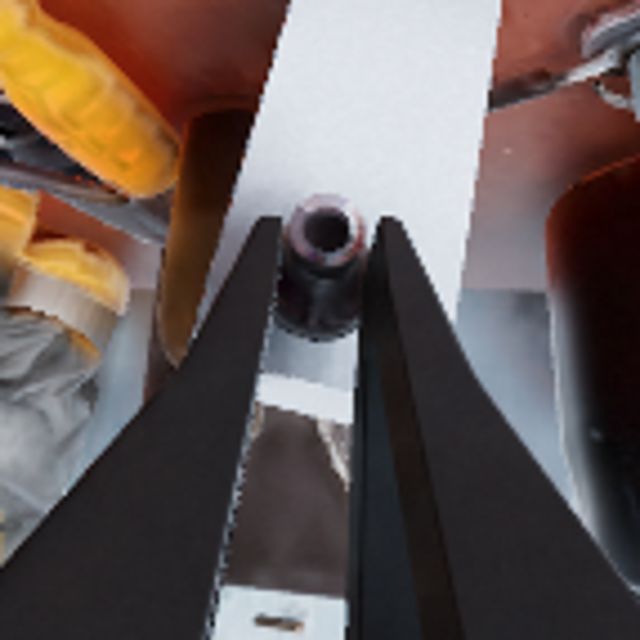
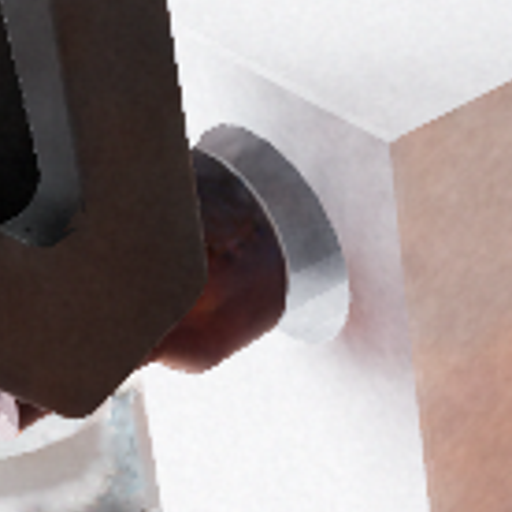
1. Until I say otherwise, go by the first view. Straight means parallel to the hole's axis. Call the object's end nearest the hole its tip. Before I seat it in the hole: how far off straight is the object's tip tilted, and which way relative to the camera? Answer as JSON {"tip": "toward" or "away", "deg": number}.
{"tip": "toward", "deg": 2}
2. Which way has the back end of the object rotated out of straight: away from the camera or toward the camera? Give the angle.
Away from the camera, 2°
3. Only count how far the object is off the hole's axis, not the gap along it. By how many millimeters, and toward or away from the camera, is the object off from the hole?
1.8 mm toward the camera.
